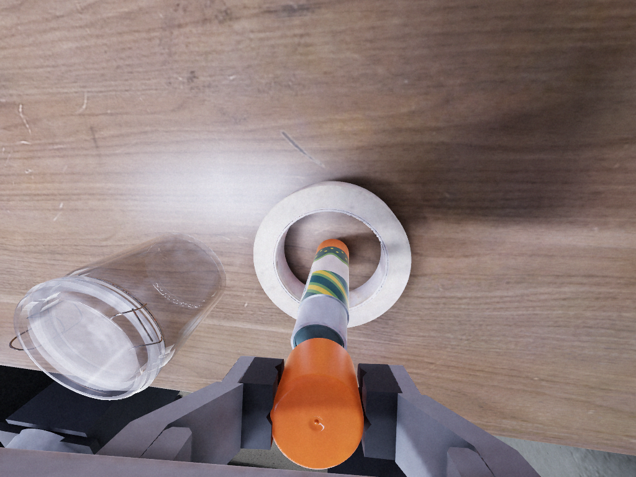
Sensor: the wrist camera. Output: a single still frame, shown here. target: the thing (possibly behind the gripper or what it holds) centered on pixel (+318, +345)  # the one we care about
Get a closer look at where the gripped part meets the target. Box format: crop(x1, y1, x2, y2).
crop(220, 277, 420, 477)
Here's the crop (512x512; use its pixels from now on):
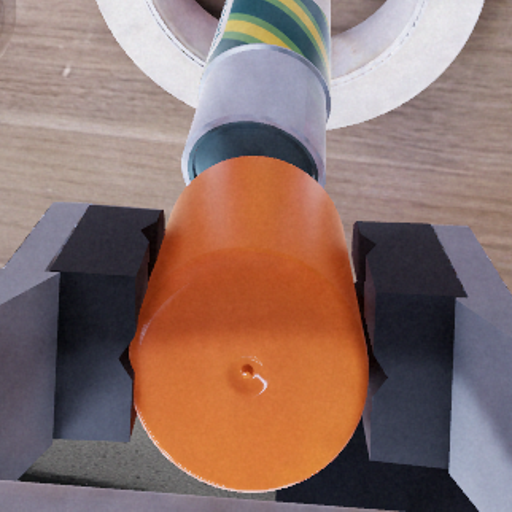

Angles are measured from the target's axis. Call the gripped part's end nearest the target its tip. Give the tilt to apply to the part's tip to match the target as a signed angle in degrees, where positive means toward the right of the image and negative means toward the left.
+2°

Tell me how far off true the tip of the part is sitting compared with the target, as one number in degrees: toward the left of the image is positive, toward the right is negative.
2°

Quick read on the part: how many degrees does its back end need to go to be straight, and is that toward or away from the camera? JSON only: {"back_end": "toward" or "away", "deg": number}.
{"back_end": "away", "deg": 21}

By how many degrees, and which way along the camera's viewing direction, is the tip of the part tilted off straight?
21° away from the camera

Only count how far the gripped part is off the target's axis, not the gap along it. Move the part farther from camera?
No

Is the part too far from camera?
Yes

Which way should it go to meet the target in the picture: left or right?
Left
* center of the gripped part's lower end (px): (254, 244)
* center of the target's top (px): (252, 174)
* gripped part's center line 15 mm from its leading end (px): (250, 315)
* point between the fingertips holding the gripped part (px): (257, 260)
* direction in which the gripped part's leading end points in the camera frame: [0.04, 0.00, 1.00]
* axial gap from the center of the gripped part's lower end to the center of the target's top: 12.3 mm
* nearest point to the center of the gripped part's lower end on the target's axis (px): (242, 239)
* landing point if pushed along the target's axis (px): (263, 179)
